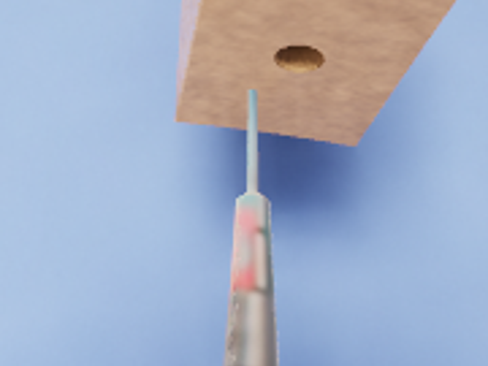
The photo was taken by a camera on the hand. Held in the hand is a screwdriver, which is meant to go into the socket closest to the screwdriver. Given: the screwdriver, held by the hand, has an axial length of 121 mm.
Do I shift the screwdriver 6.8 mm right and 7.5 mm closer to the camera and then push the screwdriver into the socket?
No. Tilt the screwdriver's back end 5° closer to the camera, pivoting on its leading end. Then make that move, and slide it straight in.
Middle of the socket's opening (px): (299, 58)
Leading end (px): (252, 91)
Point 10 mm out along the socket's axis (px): (301, 111)
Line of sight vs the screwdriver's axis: 58°
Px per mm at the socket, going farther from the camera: 4.1
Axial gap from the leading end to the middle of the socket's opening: 0.8 mm
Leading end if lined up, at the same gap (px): (299, 62)
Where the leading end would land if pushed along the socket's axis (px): (252, 87)
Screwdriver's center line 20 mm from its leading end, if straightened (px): (251, 199)
